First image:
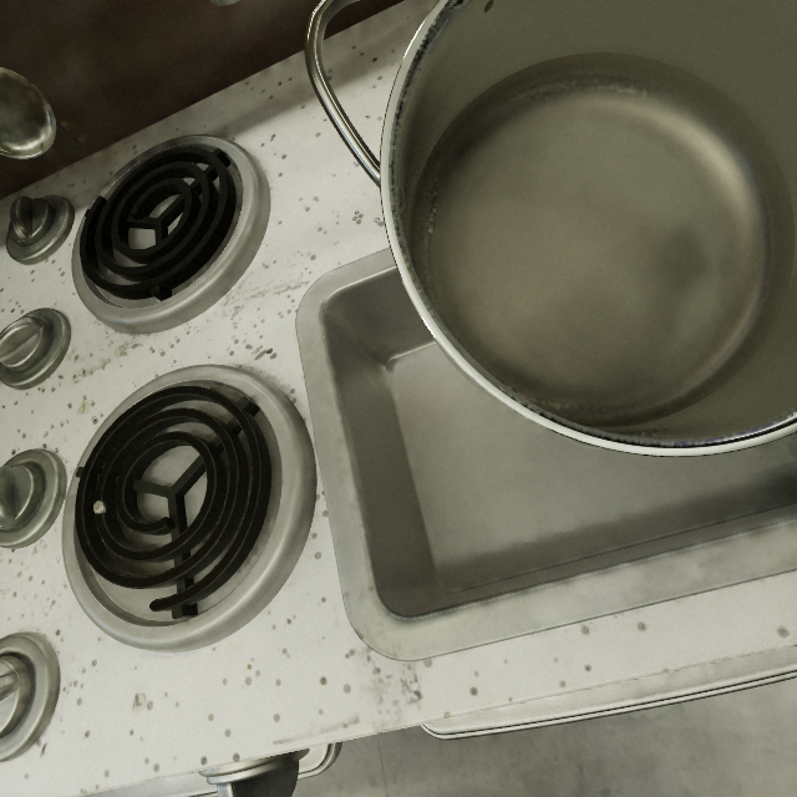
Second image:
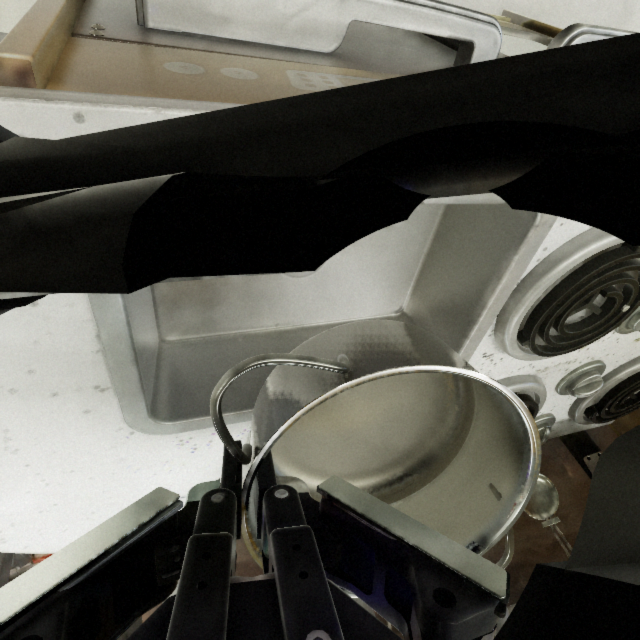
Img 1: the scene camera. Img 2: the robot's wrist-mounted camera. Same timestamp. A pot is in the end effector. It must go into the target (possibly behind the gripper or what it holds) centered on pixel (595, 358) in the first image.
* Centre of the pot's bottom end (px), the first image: (583, 253)
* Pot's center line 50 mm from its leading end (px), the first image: (649, 186)
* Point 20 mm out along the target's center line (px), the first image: (597, 337)
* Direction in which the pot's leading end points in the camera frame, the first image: [0.03, 0.05, 1.00]
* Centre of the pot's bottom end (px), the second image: (359, 410)
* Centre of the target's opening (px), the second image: (334, 322)
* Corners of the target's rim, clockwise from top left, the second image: (101, 205), (546, 202), (444, 376), (150, 426)
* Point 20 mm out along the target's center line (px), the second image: (345, 346)
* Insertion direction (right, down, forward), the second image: [-0.30, -0.69, 0.66]
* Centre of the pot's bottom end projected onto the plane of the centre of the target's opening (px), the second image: (329, 341)
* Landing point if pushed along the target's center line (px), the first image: (581, 324)
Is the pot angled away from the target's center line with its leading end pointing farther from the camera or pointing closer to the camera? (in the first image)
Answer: Farther
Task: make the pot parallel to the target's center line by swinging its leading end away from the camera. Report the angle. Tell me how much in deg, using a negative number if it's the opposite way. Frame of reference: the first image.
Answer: -15.1
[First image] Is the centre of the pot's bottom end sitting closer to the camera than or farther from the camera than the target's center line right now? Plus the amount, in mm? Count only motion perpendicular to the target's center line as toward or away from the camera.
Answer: Farther, 16 mm
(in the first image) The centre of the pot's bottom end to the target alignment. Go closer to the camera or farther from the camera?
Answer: Closer
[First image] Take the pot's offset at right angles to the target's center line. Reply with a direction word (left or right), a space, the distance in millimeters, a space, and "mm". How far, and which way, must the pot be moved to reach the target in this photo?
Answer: right 7 mm
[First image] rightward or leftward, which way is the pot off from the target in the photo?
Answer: leftward
